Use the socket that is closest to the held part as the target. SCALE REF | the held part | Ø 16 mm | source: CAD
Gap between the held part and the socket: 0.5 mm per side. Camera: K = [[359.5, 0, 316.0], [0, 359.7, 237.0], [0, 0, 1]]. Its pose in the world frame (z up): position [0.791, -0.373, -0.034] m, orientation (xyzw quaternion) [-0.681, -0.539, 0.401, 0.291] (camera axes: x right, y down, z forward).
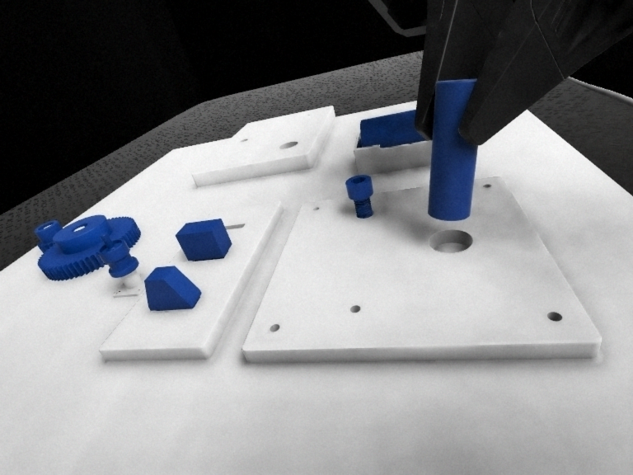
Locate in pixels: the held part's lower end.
(448, 214)
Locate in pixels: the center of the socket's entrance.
(450, 240)
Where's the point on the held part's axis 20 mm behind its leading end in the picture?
(452, 164)
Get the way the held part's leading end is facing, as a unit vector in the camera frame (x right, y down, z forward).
[0.06, 0.91, 0.40]
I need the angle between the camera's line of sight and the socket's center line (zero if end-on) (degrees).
55.7
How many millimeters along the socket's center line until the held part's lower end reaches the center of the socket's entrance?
13 mm
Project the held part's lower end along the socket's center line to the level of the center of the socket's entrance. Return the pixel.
(449, 241)
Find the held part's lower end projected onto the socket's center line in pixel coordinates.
(448, 213)
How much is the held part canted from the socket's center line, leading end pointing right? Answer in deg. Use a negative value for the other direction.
-7.2
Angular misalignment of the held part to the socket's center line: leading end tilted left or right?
Left
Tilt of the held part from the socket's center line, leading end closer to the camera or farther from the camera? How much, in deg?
10.0° closer
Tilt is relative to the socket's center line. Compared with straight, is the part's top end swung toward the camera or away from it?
The top end is swung away from the camera.
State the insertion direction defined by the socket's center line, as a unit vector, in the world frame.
[0.00, 0.00, -1.00]
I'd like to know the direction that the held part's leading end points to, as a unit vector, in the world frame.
[0.12, -0.18, -0.98]
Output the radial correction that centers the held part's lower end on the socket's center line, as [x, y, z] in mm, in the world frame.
[-0.5, 0.3, 0.0]
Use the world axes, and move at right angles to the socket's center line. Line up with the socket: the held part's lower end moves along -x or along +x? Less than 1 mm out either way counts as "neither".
neither
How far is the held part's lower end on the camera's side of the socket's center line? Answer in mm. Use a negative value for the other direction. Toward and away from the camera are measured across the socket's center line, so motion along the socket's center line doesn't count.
1
